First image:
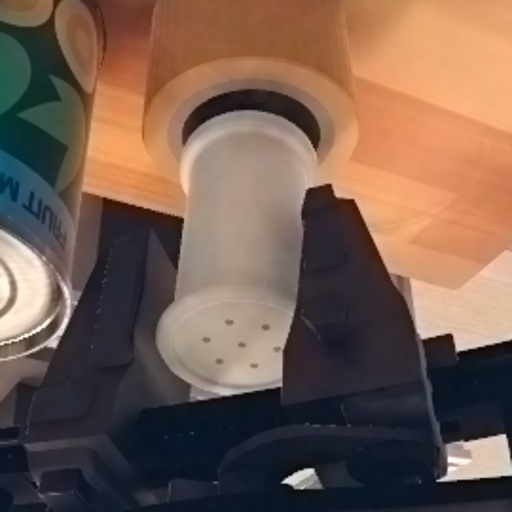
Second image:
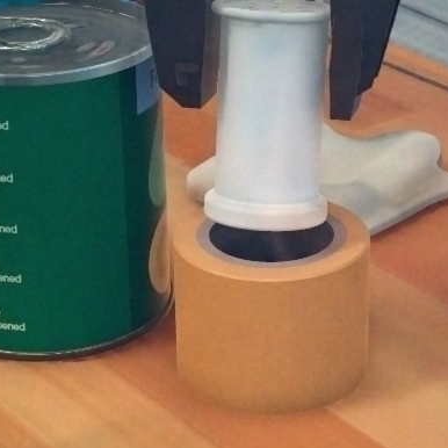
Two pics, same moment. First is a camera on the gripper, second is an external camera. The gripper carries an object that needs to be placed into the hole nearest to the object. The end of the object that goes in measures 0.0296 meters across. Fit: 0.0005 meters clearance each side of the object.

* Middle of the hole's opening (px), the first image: (251, 138)
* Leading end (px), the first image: (249, 164)
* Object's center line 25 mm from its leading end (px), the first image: (245, 244)
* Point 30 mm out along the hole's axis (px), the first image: (253, 252)
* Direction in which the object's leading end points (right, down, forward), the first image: [0.02, -0.62, 0.79]
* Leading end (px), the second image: (265, 216)
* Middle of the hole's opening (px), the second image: (271, 233)
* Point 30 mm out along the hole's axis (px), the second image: (270, 119)
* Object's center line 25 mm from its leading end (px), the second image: (270, 114)
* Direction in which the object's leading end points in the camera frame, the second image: [-0.06, 0.97, 0.25]
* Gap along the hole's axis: 5.5 mm
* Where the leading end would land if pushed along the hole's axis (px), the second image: (265, 237)
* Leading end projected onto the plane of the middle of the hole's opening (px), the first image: (248, 145)
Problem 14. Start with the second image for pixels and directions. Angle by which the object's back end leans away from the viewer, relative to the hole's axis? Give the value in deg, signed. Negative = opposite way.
+11.5
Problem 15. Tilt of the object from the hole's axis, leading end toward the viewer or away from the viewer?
Toward
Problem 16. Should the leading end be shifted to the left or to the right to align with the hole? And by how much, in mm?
1.5 mm right
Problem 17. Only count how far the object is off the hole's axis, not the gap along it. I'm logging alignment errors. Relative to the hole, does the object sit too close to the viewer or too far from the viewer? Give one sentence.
It sits too close to the viewer.
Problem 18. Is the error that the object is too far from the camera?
No
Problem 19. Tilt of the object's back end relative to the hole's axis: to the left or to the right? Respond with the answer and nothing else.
Right
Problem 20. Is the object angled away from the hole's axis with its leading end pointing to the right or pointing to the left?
Left
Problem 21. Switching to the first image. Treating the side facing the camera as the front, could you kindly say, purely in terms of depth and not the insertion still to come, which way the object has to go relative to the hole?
Toward the front
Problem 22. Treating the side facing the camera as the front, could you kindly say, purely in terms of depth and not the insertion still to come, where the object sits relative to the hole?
Behind it
